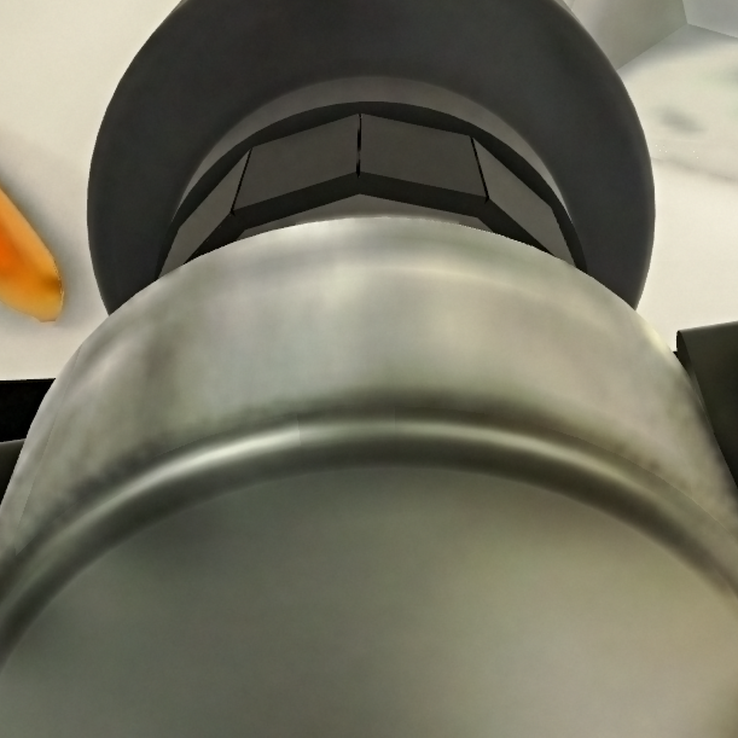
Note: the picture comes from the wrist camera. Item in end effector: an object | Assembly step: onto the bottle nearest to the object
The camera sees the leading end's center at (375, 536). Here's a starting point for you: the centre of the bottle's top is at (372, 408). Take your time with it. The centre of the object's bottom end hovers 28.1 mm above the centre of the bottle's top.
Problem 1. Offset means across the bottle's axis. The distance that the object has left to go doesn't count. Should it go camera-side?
No.
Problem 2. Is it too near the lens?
Yes
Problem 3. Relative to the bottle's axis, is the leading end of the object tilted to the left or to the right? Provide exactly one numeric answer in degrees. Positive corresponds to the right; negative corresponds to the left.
-2
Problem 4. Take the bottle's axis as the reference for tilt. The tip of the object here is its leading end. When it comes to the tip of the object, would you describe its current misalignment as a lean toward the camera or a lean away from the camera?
Toward
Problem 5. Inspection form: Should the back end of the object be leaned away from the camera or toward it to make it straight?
The back end should be leaned 6° toward the camera.
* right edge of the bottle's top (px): (613, 410)
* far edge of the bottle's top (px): (369, 617)
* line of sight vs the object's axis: 36°
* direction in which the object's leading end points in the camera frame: [-0.08, -0.44, 0.90]
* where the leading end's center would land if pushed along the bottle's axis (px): (377, 377)
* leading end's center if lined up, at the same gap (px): (369, 573)
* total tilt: 7°
